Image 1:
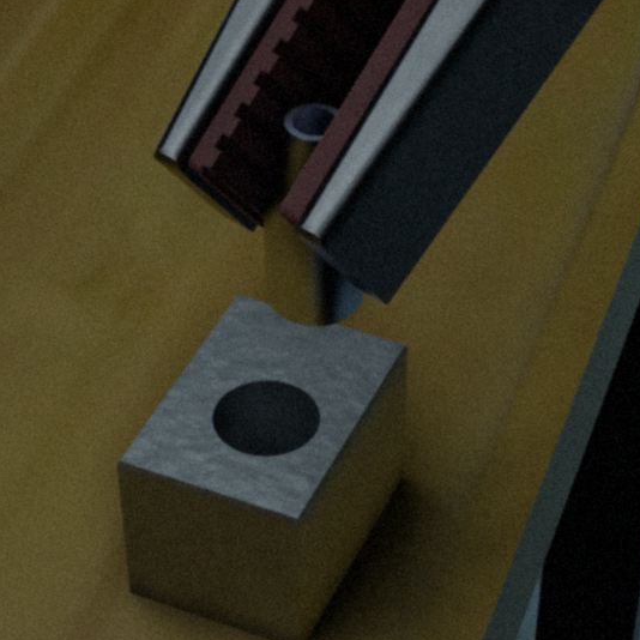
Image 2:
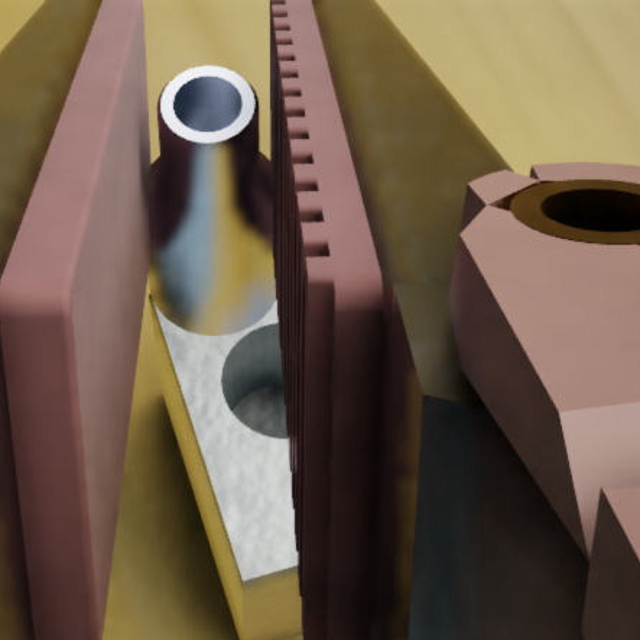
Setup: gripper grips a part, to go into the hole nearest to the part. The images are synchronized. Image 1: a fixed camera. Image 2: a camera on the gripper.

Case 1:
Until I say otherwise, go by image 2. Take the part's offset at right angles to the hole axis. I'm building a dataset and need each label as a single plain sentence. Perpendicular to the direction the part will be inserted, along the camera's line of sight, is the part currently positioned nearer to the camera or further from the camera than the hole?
It is positioned nearer to the camera.
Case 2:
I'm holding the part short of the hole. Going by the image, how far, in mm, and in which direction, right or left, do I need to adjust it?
6.8 mm, right
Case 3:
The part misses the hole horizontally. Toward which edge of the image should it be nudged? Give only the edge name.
right
